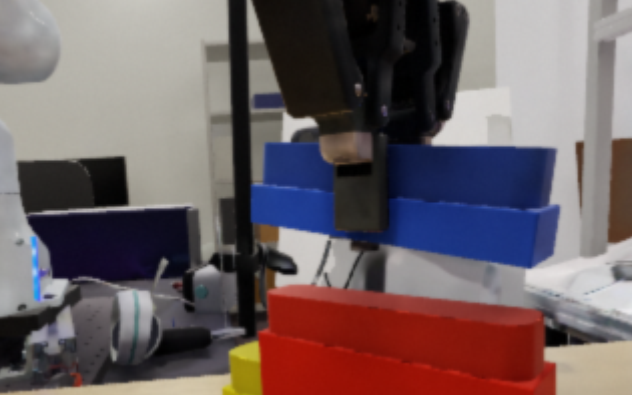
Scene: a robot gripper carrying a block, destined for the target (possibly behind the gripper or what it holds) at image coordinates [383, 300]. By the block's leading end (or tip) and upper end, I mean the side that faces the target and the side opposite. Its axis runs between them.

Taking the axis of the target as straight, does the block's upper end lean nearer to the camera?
Yes
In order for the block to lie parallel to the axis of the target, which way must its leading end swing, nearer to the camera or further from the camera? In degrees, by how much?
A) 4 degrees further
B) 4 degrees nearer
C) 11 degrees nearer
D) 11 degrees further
B
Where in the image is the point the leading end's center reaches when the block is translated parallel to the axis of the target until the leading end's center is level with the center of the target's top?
x=381, y=299
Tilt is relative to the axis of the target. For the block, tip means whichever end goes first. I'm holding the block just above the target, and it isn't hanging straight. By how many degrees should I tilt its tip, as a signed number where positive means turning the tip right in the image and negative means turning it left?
6°
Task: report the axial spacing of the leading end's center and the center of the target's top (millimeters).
28.5
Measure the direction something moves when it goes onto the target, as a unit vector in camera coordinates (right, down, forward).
[0.06, 0.99, 0.11]
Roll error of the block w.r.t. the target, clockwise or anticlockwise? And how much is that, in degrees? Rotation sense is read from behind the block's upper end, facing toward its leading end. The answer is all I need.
1 degree anticlockwise
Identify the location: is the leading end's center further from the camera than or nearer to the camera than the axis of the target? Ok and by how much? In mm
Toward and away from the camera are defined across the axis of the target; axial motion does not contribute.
Unclear from this view: probably between 4.0 mm nearer and 13.0 mm further. A closer look or another angle would help.
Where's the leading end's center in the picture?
x=379, y=236
